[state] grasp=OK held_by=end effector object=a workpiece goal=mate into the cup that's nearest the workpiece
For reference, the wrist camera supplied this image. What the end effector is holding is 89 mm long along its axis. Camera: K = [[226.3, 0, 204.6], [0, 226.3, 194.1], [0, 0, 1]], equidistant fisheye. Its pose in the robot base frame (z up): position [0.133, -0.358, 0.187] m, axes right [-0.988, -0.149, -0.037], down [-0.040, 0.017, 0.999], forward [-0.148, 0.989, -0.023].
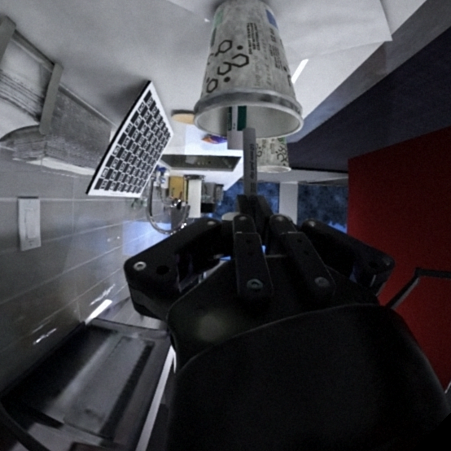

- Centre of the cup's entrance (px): [248, 125]
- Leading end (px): [249, 130]
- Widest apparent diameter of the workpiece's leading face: 13 px
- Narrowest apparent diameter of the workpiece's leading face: 6 px
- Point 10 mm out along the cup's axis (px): [248, 137]
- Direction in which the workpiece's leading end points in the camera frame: [0.04, -0.98, 0.18]
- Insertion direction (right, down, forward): [0.04, -1.00, 0.02]
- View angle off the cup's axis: 71°
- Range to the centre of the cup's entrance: 18.9 cm

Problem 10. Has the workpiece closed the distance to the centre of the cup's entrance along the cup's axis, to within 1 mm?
No
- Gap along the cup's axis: 4.3 mm
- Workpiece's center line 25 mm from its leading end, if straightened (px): [248, 160]
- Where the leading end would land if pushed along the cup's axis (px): [249, 125]
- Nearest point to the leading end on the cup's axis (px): [248, 130]

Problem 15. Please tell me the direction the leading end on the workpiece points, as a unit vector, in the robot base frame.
[-0.02, 0.15, -0.99]

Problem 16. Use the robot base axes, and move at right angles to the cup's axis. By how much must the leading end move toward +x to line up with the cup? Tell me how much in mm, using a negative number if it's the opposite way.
0.6

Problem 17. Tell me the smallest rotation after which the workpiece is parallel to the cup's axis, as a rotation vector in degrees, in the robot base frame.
[-9, -1, 0]

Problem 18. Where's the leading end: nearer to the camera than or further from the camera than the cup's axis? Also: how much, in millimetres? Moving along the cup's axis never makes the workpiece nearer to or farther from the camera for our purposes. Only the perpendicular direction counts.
Hard to tell from this view: somewhere between 3.0 mm nearer and 8.0 mm further. A closer look or another angle would help.

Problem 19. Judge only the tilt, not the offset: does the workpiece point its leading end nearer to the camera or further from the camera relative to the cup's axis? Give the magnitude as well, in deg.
Further, 9°

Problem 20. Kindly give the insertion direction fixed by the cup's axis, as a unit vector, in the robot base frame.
[0.00, 0.00, -1.00]
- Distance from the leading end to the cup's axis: 0.6 mm
